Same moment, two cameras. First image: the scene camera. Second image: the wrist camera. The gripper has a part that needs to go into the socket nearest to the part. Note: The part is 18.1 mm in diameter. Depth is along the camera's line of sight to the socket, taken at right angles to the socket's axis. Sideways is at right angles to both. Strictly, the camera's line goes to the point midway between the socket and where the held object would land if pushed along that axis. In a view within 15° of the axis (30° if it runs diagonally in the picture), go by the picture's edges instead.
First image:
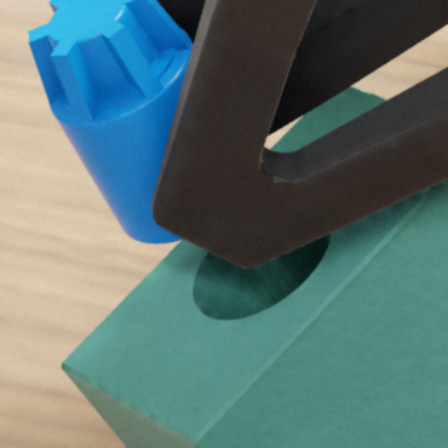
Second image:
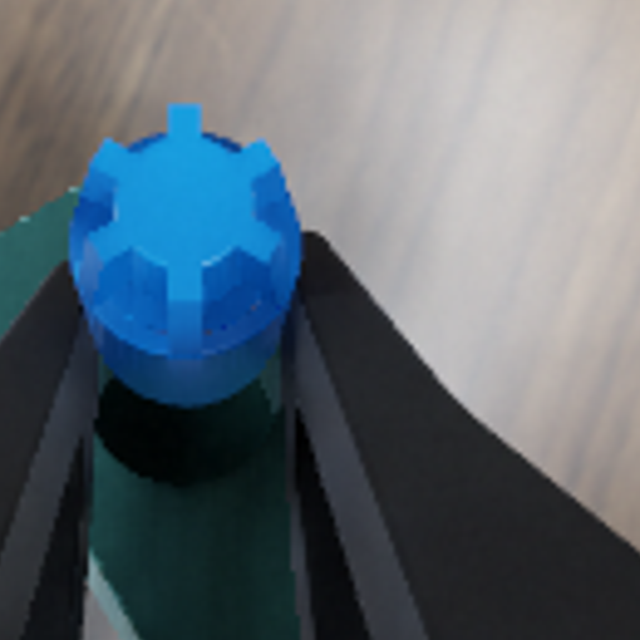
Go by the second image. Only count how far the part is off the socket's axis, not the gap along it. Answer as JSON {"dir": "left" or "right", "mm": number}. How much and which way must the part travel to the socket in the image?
{"dir": "left", "mm": 0.6}

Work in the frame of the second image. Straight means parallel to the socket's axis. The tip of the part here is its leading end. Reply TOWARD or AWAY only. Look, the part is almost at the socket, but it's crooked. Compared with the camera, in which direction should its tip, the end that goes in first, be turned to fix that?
TOWARD

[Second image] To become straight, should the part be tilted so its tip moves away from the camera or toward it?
It should be tilted so its tip moves toward the camera.

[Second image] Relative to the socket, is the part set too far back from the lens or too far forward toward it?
Too far back from the lens, 2.5 mm.

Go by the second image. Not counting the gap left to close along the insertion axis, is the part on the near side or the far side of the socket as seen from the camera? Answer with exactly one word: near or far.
far

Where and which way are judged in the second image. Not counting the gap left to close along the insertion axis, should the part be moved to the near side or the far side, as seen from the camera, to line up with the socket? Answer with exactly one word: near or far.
near
